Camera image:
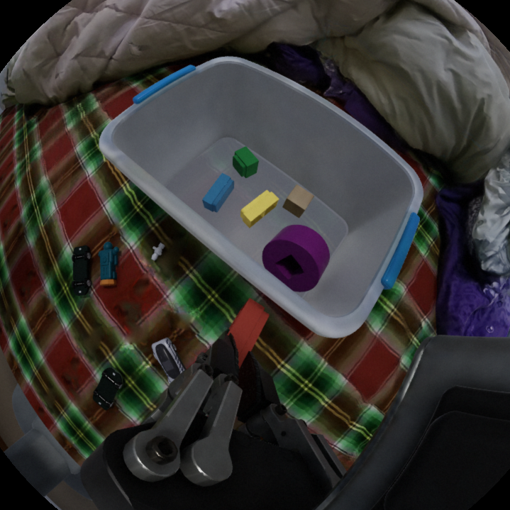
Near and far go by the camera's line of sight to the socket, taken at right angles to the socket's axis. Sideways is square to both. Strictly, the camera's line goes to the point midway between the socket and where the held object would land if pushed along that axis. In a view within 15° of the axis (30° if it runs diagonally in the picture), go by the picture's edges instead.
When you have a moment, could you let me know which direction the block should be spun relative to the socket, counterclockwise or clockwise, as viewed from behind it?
Clockwise

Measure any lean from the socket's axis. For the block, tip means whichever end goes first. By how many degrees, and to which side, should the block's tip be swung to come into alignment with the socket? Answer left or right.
8 degrees, right

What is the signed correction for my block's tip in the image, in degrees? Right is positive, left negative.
8°

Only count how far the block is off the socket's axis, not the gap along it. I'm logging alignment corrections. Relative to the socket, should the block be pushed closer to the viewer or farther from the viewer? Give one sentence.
It should be pushed farther from the viewer.

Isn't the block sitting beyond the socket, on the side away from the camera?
No
